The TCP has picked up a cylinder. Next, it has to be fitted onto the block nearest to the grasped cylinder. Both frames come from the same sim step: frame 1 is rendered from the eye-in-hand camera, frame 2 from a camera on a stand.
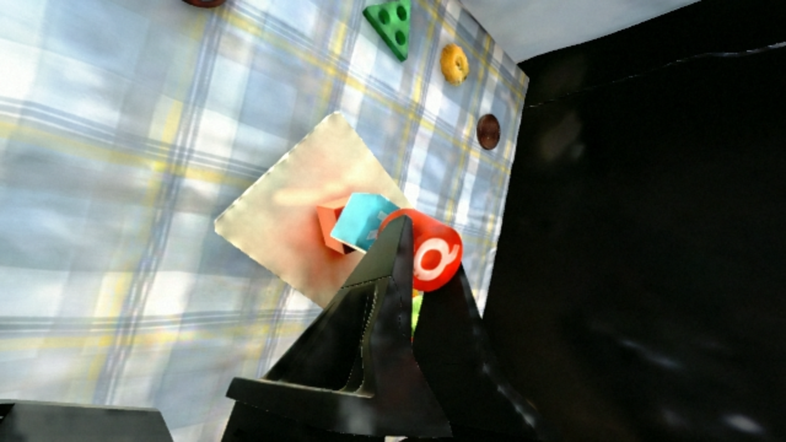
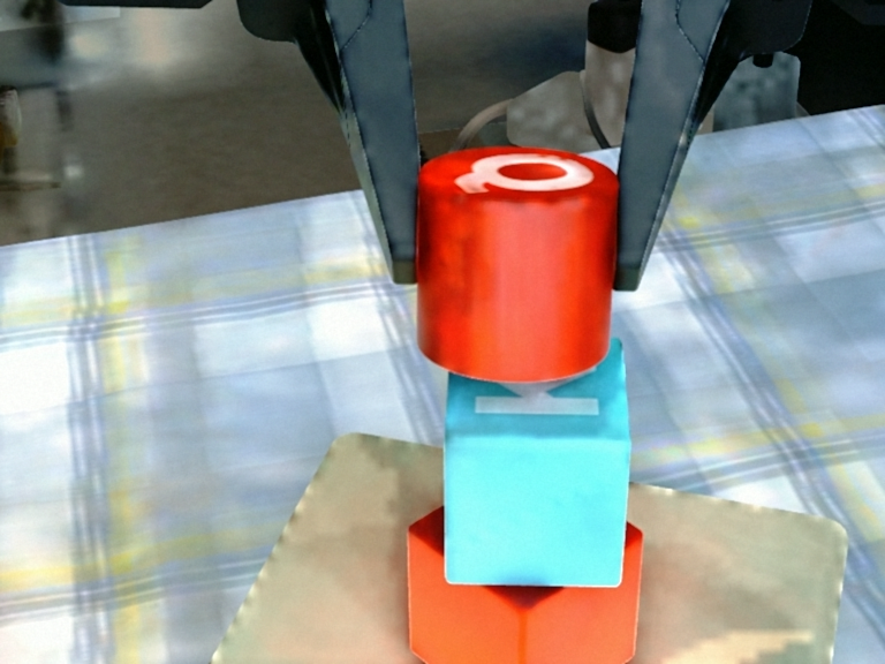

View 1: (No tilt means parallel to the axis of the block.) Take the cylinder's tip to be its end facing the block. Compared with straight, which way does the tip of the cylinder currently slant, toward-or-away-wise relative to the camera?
Away from the camera
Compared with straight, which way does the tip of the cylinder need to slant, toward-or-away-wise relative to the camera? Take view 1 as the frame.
Toward the camera
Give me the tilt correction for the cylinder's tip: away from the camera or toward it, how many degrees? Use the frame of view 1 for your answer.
Toward the camera, 4°
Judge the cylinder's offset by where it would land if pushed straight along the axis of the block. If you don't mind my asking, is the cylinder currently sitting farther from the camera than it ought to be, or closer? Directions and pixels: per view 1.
farther
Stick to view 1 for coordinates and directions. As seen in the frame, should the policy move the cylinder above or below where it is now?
Above
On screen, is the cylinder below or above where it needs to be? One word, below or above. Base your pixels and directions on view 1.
below
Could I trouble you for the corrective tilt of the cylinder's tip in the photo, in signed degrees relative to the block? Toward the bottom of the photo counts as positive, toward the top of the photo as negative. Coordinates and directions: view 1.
+12°
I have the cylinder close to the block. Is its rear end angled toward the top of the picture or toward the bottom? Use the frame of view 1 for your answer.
Bottom
